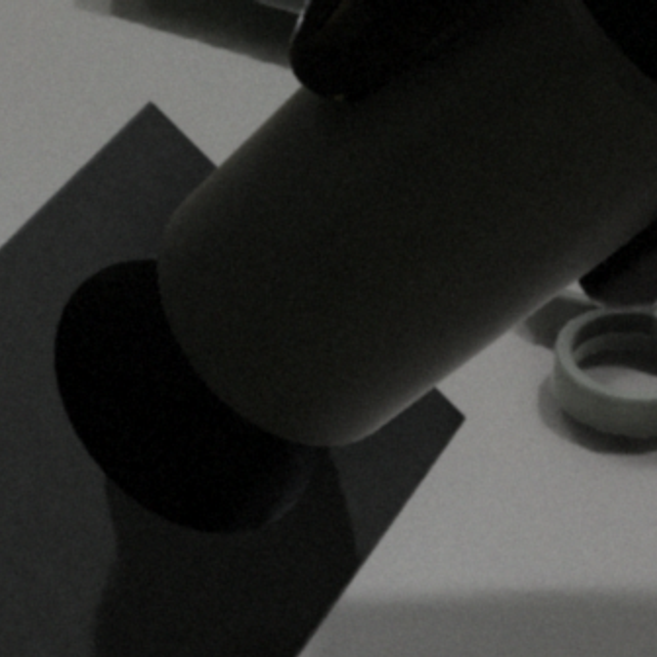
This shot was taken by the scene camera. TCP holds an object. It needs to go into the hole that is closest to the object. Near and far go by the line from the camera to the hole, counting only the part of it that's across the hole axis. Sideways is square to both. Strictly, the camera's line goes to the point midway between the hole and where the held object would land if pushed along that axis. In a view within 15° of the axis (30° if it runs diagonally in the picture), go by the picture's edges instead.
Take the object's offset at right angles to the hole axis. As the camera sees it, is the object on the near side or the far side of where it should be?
the far side
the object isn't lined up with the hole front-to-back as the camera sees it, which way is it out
back, away from the camera
